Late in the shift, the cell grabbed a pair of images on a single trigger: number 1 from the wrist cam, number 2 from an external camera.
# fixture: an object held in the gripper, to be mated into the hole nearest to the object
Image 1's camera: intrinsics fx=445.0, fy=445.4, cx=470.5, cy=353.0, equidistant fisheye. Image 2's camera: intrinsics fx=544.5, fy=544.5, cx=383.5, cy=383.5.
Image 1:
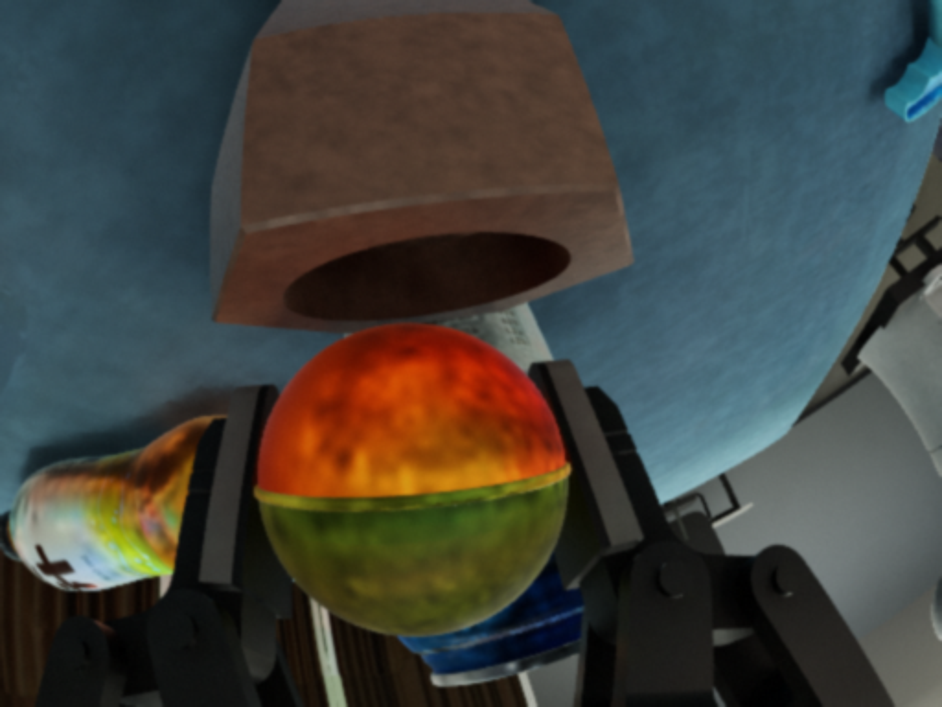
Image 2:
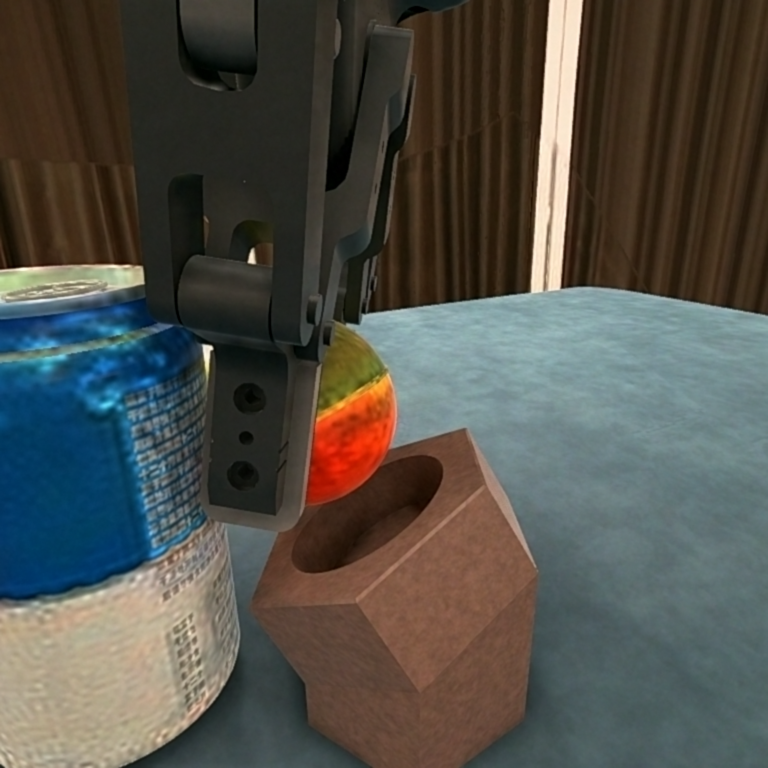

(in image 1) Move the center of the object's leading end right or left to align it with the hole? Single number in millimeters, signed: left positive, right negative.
-5.2
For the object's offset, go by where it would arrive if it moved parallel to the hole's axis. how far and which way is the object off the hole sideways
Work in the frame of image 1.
5.2 mm left
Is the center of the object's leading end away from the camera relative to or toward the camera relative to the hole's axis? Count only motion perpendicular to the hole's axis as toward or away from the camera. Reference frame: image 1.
Away
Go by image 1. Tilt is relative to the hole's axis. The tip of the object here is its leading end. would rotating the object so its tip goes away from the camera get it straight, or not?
no
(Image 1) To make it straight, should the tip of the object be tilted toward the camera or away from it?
The tip should be tilted 4° toward the camera.
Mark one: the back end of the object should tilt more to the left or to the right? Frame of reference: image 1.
right
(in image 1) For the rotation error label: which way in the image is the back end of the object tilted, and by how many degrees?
Left, 5°
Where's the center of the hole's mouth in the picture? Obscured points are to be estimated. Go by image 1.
(428,287)
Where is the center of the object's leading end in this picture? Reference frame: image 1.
(401,328)
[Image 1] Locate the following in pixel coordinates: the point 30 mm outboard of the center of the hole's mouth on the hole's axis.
(458,475)
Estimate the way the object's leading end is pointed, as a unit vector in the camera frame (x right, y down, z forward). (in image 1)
[-0.09, -0.98, 0.17]
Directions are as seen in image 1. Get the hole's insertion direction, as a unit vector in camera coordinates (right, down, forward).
[-0.16, -0.98, 0.09]
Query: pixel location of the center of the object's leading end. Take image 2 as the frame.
(345,489)
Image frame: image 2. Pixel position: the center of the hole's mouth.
(366,508)
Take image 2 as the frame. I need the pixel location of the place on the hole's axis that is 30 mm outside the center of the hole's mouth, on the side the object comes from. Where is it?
(303,414)
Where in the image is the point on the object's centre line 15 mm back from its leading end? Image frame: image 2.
(320,441)
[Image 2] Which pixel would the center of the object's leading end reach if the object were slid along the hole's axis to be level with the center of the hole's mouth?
(356,505)
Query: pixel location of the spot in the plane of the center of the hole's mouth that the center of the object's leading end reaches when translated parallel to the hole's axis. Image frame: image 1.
(397,297)
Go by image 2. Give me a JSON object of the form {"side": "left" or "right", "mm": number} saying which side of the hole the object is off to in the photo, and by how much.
{"side": "left", "mm": 1.7}
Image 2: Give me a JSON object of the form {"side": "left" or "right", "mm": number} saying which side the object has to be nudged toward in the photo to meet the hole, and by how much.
{"side": "right", "mm": 1.7}
